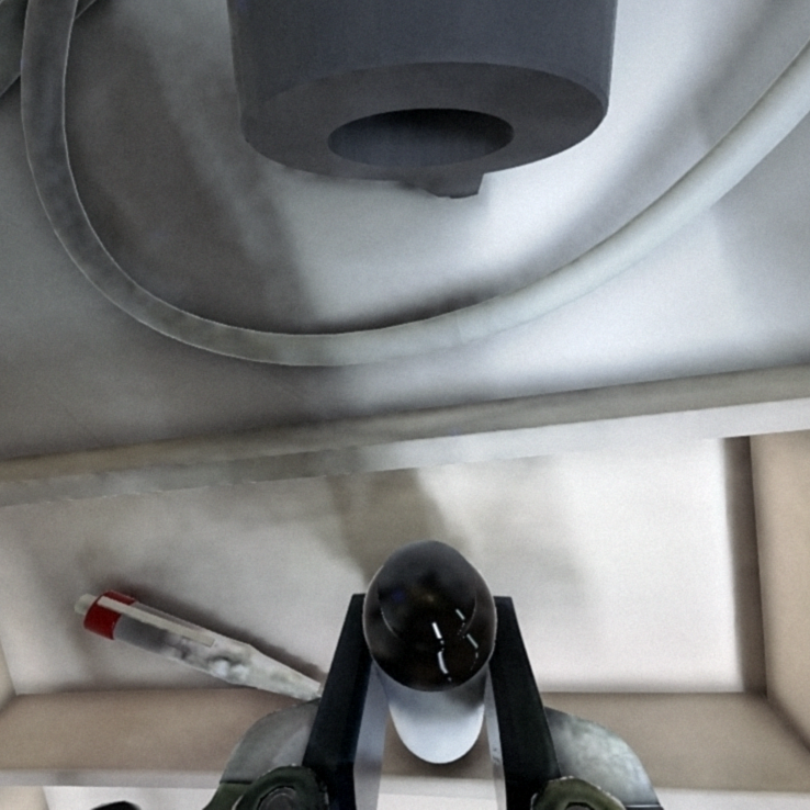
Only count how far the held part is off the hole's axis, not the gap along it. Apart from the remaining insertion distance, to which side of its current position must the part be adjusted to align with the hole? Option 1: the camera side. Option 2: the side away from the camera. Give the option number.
2

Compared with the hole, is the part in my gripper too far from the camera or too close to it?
It's too close to the camera.

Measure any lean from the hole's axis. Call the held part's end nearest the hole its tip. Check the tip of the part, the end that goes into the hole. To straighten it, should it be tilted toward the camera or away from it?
Away from it

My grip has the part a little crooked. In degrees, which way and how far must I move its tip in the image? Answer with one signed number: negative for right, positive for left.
-2°
